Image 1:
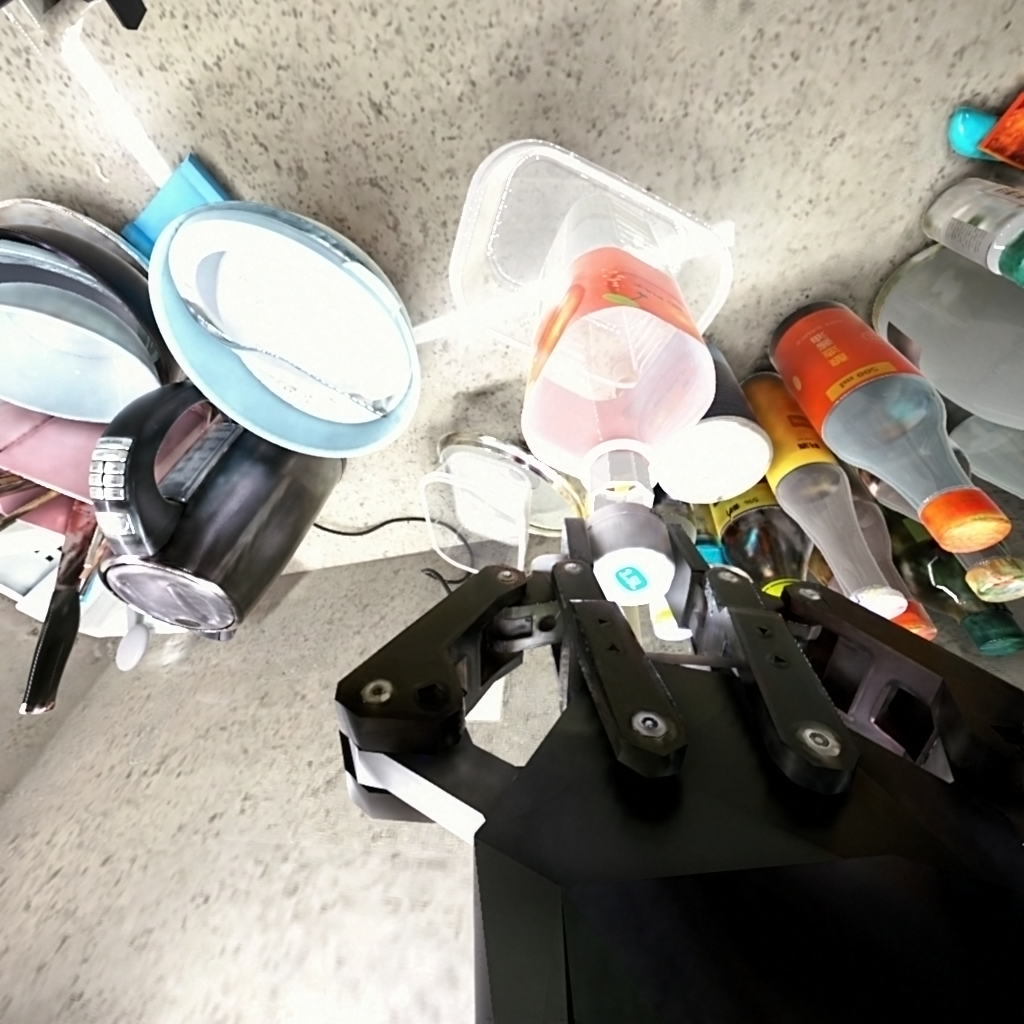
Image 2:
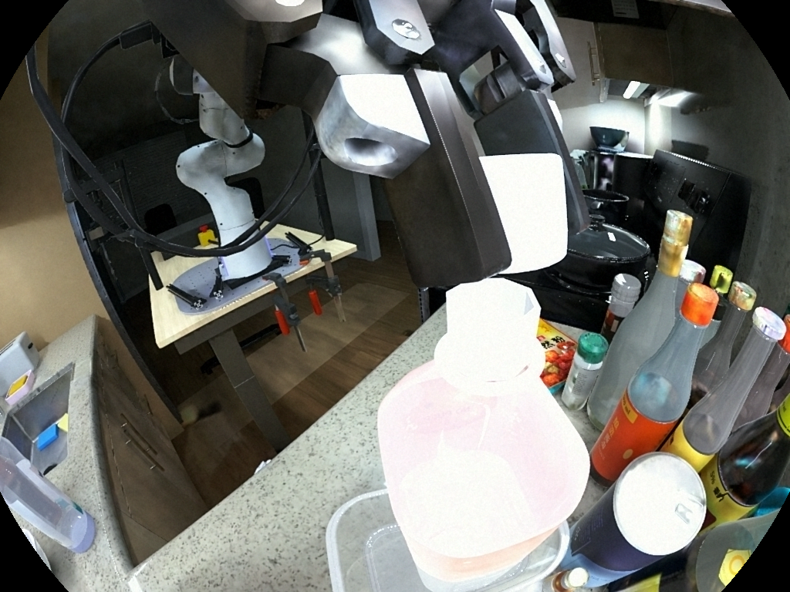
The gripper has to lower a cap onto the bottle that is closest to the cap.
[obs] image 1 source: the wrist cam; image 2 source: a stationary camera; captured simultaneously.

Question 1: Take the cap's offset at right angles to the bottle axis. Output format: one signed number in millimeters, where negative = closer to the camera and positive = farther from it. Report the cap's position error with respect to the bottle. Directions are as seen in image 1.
1.8
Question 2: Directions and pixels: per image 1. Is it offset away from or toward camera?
Away
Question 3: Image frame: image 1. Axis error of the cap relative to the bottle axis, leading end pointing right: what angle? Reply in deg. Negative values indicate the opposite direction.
-3
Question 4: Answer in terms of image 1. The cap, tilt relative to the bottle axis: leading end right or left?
left
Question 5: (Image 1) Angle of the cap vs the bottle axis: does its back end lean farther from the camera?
no
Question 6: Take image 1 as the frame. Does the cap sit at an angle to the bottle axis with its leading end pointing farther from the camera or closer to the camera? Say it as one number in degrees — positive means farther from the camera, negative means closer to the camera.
5
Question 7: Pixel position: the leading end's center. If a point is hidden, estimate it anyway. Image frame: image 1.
(623, 534)
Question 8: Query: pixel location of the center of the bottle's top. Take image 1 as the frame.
(620, 504)
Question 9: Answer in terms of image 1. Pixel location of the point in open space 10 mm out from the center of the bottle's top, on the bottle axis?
(622, 522)
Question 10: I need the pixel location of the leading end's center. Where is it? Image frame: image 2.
(500, 250)
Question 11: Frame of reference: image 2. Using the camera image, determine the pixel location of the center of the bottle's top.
(491, 299)
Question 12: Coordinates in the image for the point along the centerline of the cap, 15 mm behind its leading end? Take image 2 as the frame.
(496, 187)
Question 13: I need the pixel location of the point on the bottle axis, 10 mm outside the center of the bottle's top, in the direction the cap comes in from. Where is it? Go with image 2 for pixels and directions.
(493, 264)
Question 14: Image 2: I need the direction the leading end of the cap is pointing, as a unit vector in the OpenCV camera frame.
[0.15, 0.90, 0.40]
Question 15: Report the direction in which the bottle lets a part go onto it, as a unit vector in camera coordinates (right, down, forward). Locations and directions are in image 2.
[0.12, 0.86, 0.49]
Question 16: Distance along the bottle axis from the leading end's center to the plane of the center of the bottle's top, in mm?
14.0 mm
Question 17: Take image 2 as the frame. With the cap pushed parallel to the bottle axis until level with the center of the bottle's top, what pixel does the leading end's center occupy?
(498, 301)
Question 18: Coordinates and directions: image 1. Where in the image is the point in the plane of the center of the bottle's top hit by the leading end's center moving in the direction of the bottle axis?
(620, 507)
